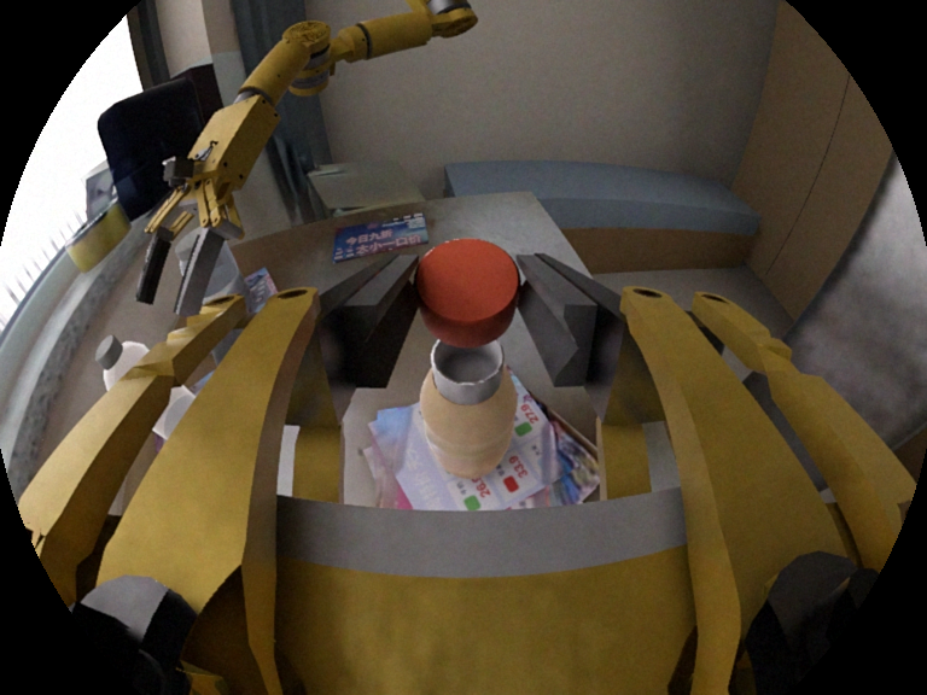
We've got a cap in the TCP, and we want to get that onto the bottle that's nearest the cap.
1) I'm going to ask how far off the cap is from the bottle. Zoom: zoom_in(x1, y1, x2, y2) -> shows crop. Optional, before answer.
zoom_in(330, 200, 560, 430)
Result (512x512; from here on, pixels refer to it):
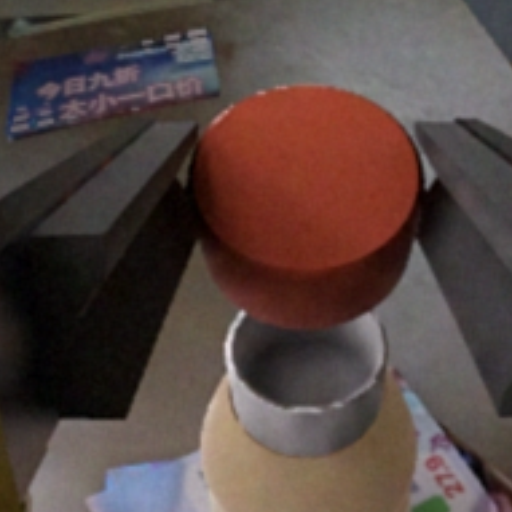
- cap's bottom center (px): (306, 231)
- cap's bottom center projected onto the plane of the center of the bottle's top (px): (308, 336)
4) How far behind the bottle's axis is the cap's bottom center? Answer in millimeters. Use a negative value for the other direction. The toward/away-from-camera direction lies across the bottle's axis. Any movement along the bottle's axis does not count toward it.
2
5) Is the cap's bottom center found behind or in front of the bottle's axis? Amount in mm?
2 mm behind
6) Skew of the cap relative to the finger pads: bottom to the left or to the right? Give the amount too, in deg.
1° right
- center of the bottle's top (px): (307, 345)
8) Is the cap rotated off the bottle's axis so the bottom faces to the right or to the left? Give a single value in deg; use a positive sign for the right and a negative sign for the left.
0
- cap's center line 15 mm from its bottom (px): (305, 186)
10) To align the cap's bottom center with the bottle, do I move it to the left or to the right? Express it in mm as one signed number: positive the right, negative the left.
0
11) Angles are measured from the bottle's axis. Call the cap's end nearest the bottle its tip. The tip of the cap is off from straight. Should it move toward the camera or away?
toward
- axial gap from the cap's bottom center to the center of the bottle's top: 32 mm
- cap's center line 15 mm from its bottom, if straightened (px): (306, 169)
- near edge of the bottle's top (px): (308, 416)
